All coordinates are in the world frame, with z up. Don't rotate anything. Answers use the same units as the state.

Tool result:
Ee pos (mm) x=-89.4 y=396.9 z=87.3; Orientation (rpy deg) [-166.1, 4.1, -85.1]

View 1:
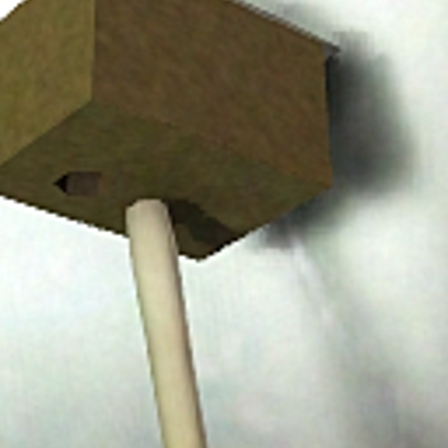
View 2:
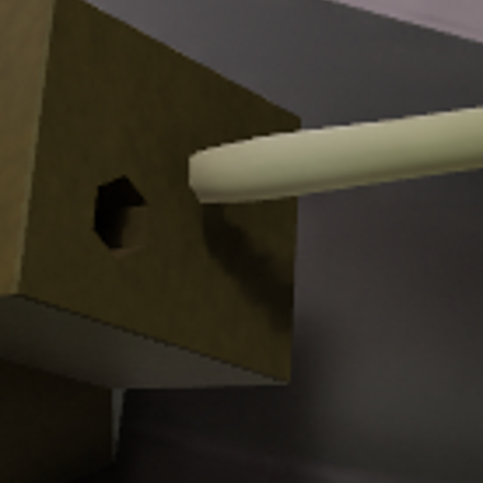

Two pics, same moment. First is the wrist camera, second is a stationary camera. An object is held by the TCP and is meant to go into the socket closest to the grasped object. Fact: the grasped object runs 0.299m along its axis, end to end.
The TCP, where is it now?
x=-89.4 y=396.9 z=87.3
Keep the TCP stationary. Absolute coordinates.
x=-89.4 y=396.9 z=87.3
